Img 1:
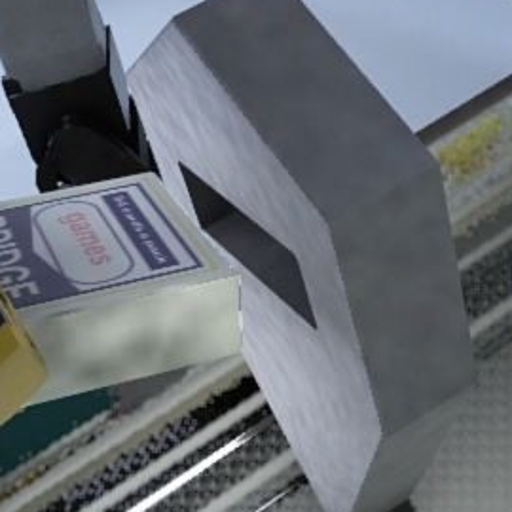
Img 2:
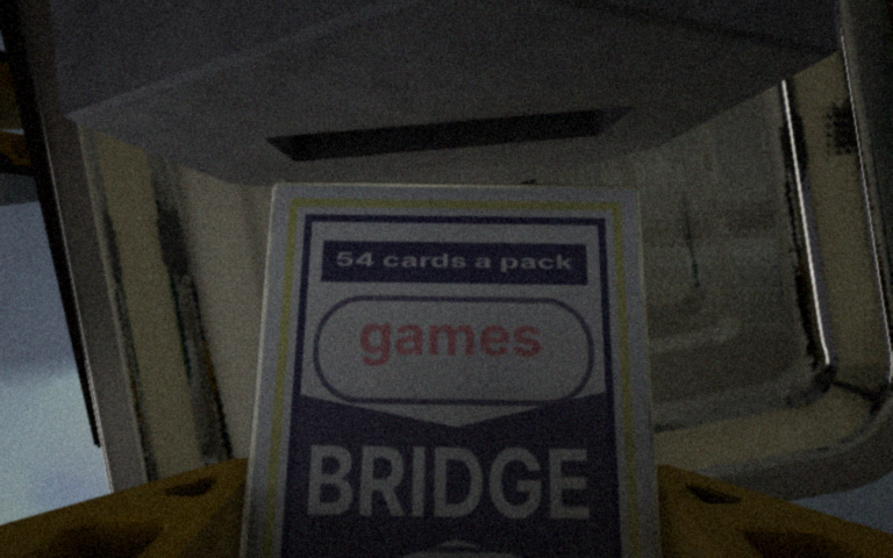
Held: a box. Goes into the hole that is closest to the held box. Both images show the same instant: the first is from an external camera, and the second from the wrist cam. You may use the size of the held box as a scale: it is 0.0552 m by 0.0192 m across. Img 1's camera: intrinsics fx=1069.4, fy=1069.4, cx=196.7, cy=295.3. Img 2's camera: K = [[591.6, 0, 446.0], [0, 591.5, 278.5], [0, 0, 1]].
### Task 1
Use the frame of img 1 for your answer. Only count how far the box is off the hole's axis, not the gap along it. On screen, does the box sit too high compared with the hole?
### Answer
Yes
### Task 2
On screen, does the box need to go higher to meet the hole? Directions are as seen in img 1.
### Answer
No
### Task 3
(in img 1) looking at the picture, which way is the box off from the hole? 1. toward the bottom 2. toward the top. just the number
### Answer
2
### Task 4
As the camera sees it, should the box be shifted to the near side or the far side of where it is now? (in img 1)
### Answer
the far side
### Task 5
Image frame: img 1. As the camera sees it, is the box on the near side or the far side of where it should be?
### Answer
the near side
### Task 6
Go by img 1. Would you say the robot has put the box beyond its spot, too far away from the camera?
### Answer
No
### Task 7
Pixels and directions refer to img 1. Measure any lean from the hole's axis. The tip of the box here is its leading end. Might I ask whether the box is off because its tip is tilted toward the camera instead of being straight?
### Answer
No
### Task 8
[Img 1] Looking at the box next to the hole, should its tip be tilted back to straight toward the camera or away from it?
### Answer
Its tip should be tilted back toward the camera.
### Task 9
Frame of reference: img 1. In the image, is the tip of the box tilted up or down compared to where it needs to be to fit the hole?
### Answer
down
